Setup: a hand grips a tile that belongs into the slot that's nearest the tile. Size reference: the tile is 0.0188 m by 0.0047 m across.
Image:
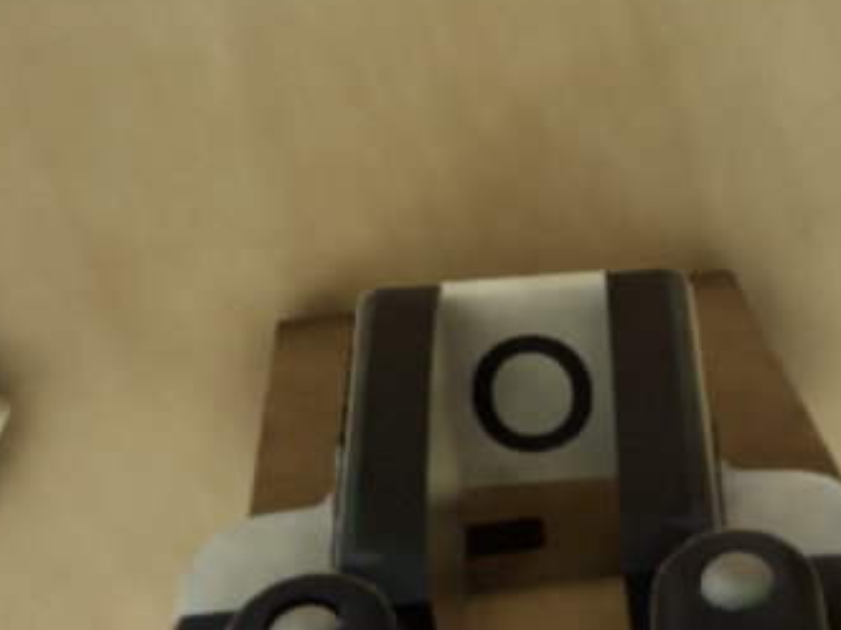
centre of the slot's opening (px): (434, 545)
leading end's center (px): (540, 474)
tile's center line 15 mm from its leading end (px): (525, 323)
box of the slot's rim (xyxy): [321, 515, 548, 577]
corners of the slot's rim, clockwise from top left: (323, 543), (542, 515), (548, 547), (321, 577)
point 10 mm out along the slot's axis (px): (421, 448)
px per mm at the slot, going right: 10.9
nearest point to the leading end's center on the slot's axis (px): (427, 495)
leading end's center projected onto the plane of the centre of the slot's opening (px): (546, 524)
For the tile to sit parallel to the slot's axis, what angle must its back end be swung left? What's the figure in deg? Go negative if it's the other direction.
0
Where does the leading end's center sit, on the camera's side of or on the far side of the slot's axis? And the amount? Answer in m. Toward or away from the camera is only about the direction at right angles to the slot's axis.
far side, 0.0014 m
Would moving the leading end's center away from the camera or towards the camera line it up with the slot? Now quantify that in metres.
towards, 0.0014 m
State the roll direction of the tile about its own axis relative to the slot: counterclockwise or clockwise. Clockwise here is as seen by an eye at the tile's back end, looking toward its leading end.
clockwise
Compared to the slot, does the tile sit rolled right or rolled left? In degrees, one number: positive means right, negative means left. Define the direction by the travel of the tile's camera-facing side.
-6
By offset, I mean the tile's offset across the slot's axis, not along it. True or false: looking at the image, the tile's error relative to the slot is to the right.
True
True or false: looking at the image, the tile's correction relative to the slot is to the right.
False
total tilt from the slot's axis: 1°
